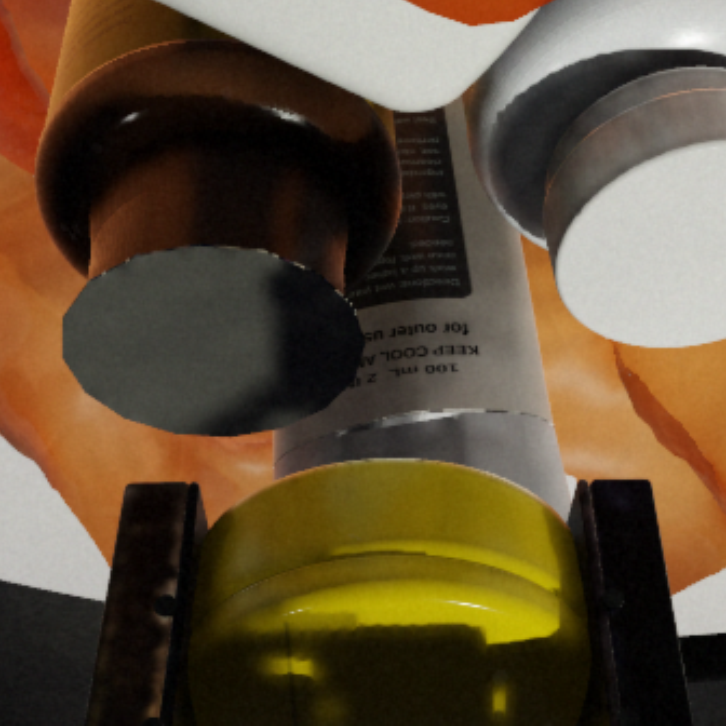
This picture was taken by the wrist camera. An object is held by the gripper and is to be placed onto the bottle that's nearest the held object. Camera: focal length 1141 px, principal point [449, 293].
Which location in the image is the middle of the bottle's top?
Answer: [215, 350]

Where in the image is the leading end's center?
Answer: [389, 576]

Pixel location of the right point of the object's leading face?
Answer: [575, 577]

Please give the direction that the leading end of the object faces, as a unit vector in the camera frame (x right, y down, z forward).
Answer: [-0.05, -0.69, 0.72]

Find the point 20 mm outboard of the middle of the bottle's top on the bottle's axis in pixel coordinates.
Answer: [209, 488]

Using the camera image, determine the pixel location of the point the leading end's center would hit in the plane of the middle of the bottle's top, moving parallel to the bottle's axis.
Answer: [371, 334]

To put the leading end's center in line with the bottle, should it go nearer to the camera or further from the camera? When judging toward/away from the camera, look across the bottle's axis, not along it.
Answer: Further

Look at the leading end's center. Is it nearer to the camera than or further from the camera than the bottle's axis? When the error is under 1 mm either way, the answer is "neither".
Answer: Nearer

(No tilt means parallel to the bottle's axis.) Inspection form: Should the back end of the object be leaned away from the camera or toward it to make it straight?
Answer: The back end should be leaned 4° away from the camera.

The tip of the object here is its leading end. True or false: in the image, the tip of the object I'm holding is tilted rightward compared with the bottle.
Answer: True

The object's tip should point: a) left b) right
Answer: a
